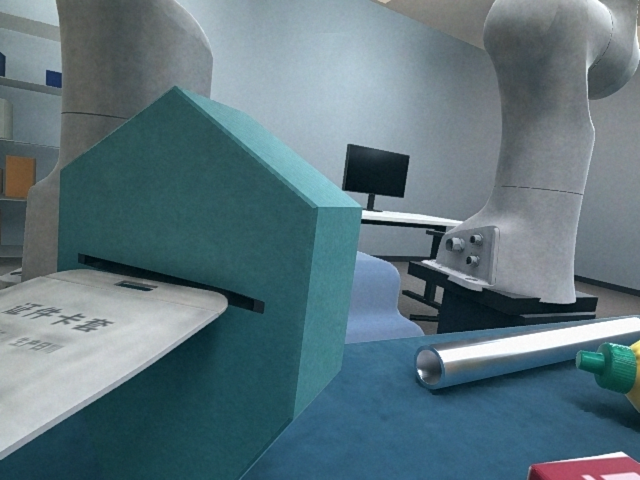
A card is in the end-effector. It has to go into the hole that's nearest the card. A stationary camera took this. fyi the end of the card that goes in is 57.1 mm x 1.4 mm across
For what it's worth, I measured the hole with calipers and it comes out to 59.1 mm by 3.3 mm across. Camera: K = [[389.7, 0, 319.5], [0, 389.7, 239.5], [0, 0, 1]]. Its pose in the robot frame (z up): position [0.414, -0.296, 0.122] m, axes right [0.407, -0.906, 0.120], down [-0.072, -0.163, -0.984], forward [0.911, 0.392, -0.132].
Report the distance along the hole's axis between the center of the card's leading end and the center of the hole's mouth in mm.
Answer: 4 mm
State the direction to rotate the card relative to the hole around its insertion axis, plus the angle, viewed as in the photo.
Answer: clockwise, 4°
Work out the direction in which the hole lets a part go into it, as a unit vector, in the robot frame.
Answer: [1.00, 0.00, 0.00]
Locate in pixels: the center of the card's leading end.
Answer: (148, 280)
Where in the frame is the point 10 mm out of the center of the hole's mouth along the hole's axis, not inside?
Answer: (127, 285)
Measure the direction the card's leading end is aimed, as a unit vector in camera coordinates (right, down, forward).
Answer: [0.39, -0.26, 0.88]
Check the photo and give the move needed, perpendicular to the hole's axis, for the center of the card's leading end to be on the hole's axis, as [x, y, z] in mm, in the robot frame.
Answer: [0.0, 0.1, -0.2]
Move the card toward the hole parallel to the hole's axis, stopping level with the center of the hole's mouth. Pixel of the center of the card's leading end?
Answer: (160, 278)
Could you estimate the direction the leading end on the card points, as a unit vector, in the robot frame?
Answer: [0.98, 0.04, 0.18]
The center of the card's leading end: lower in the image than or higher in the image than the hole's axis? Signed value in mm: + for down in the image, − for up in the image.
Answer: 0
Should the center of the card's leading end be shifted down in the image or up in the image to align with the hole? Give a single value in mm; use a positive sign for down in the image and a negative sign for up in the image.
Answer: 0
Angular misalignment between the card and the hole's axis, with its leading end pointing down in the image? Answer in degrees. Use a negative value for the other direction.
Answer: -11
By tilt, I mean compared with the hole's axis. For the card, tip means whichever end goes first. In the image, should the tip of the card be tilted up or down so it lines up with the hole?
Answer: down
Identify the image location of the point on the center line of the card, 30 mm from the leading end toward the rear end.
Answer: (22, 337)
